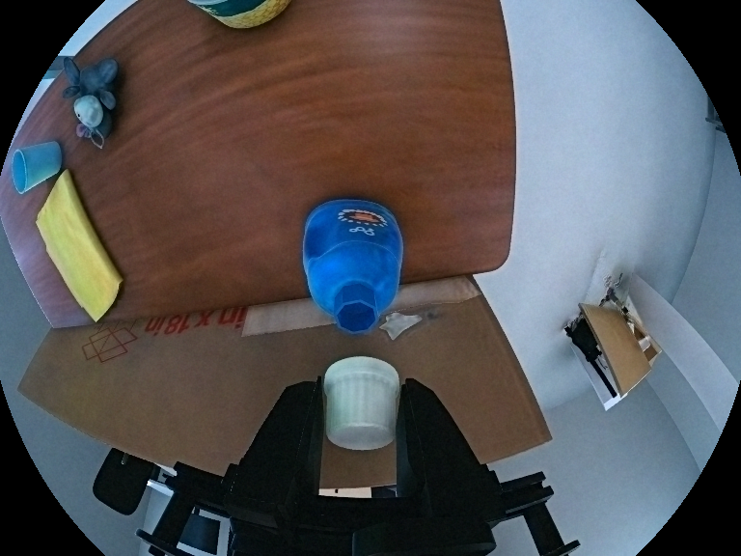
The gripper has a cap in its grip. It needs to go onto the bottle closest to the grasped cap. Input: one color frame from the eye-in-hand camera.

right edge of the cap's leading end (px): [398, 377]
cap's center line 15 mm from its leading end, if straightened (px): [364, 415]
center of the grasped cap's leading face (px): [361, 378]

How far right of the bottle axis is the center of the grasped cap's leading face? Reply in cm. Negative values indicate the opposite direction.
0.08
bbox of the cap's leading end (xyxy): [325, 354, 398, 397]
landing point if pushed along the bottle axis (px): [358, 316]

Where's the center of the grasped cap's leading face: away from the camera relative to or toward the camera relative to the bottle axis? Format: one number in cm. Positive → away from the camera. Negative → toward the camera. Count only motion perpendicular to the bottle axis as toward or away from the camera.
-0.05
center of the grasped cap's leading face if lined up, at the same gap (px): [359, 379]
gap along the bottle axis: 3.42 cm
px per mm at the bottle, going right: 2.2
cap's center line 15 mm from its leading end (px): [361, 415]
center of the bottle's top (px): [356, 317]
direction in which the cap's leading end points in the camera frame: [-0.01, -0.53, 0.85]
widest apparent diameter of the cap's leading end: 73 px
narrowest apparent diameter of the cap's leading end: 43 px
